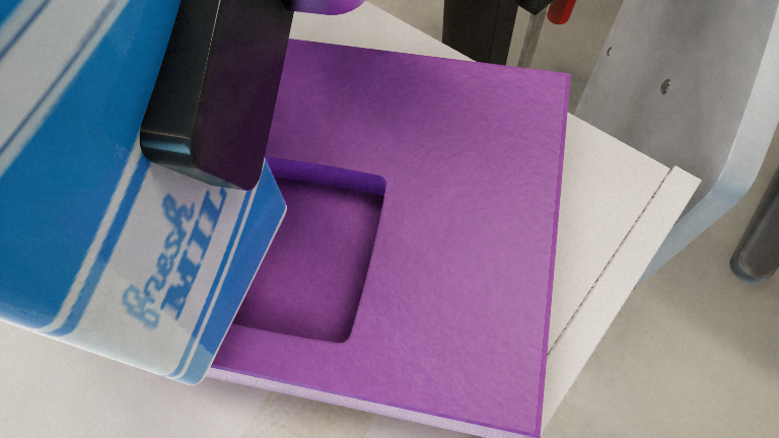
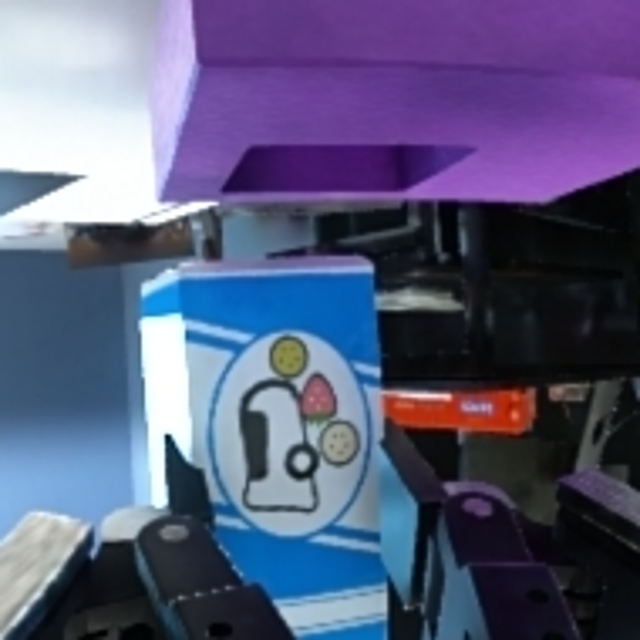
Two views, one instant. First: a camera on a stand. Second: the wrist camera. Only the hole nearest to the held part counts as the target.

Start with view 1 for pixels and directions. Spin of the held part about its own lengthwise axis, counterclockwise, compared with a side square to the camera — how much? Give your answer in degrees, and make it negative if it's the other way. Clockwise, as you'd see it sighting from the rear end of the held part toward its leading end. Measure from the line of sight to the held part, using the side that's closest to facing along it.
+17
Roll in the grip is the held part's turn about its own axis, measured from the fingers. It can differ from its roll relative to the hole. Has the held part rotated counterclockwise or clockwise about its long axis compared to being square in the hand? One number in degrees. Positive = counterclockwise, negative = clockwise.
-9
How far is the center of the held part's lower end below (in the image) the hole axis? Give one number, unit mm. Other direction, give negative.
+11.3
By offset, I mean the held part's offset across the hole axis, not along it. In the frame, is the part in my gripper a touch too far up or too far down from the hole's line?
down
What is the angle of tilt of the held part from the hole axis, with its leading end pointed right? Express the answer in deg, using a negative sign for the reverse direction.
-1
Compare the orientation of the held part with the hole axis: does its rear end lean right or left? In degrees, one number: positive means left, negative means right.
-1
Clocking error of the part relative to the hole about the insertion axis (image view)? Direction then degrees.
CW 8 deg
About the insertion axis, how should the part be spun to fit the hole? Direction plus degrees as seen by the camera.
CCW 8°
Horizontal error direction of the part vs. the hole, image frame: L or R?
L
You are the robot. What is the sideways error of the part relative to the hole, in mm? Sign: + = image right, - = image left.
-19.2 mm
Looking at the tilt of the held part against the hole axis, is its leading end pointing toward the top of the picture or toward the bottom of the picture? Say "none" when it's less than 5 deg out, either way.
none
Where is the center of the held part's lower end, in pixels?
(165, 261)
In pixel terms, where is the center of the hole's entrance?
(284, 239)
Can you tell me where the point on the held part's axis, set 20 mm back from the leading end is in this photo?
(116, 219)
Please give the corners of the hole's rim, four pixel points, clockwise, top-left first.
(230, 150), (390, 175), (349, 347), (167, 310)
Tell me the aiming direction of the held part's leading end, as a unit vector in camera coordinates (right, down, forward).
[0.03, 0.42, 0.91]
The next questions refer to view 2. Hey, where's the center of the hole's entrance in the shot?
(340, 171)
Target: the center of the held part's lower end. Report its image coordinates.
(248, 268)
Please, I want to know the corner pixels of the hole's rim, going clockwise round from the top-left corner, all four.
(249, 144), (486, 146), (405, 192), (217, 194)
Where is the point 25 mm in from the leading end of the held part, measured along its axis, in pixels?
(257, 391)
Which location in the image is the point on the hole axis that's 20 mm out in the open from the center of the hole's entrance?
(348, 275)
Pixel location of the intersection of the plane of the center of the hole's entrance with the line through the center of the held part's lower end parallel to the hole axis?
(243, 187)
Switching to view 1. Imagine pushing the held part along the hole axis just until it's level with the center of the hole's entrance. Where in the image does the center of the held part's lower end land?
(196, 287)
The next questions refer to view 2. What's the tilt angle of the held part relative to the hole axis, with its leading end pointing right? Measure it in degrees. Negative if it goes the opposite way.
-1
